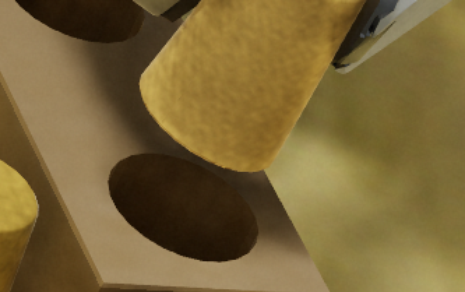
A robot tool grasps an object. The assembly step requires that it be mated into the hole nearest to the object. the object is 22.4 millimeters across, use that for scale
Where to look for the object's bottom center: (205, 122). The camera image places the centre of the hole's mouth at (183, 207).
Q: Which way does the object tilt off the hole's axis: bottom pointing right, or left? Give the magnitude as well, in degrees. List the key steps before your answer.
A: Bottom at (205, 122)
20 mm back along its center line: (277, 15)
If it were straight, that would be at (259, 14)
The difference has a component of 16.9 px right
At about 7.14 px/mm, that's 16.9 / 7.14 = 2.4 mm
Its upper end leans asin(2.4 / 20) = 7° that way, so its bottom points left
So: 7° left
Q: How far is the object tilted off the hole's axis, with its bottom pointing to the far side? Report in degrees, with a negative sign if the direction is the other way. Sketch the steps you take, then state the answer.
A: If it were straight, the object would be seen about 58° from end-on
It's seen about 65° from end-on
Its upper end leans 65 - 58 = 7° to the far side, so its bottom points to the near side
So: -7
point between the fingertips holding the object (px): (283, 29)
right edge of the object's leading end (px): (271, 165)
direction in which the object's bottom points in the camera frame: [-0.51, 0.72, 0.46]
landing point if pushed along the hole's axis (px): (166, 199)
